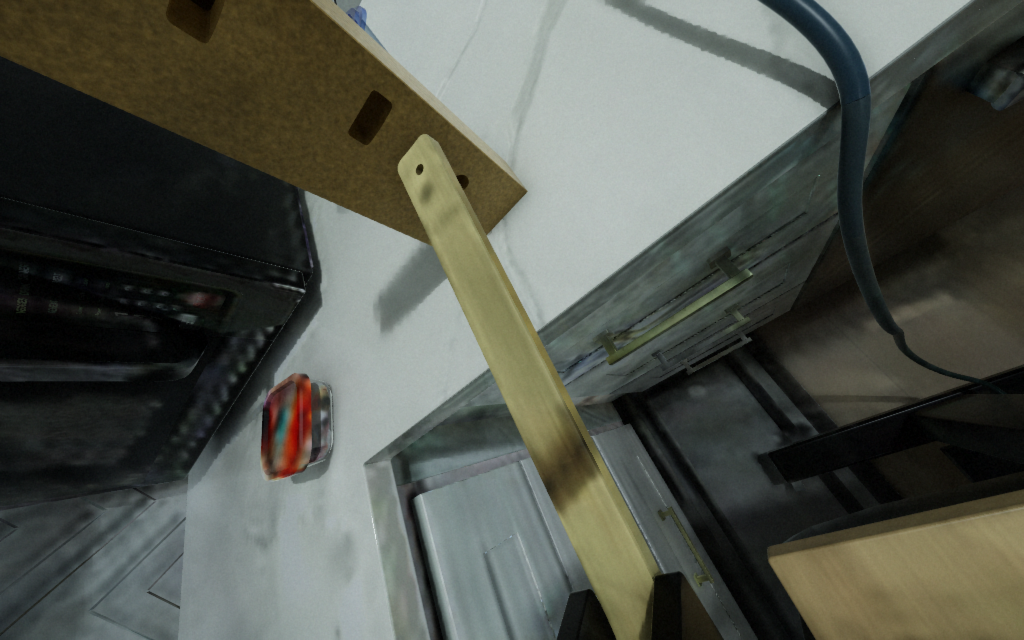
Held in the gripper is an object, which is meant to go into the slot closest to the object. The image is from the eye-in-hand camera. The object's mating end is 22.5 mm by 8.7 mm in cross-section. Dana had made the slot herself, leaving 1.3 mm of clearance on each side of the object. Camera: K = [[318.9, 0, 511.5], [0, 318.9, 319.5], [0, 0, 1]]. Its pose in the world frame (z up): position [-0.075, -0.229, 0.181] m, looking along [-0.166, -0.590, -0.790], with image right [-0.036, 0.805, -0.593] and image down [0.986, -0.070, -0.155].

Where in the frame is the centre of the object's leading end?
[415, 151]
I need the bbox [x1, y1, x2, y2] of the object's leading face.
[398, 132, 432, 169]
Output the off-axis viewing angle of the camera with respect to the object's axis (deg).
42
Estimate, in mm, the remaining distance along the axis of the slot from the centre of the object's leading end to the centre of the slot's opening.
29.8 mm
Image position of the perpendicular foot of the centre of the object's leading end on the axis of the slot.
[384, 152]
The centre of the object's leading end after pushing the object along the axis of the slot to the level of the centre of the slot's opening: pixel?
[399, 120]
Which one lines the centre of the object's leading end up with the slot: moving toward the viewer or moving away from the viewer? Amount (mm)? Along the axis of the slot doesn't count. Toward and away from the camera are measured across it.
5.0 mm toward
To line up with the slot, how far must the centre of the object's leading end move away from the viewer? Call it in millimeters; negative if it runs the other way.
-5.0
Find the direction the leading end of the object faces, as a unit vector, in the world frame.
[-0.87, -0.46, 0.15]
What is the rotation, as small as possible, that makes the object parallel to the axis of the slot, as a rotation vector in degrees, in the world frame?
[5, -7, 6]
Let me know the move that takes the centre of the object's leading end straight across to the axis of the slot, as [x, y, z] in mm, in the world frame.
[4.4, -6.6, 11.0]
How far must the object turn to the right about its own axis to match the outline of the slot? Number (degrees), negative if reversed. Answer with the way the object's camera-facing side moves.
0
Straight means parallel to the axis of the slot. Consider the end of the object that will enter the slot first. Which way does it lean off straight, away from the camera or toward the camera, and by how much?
Toward the camera, 11°
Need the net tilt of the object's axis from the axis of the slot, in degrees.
11
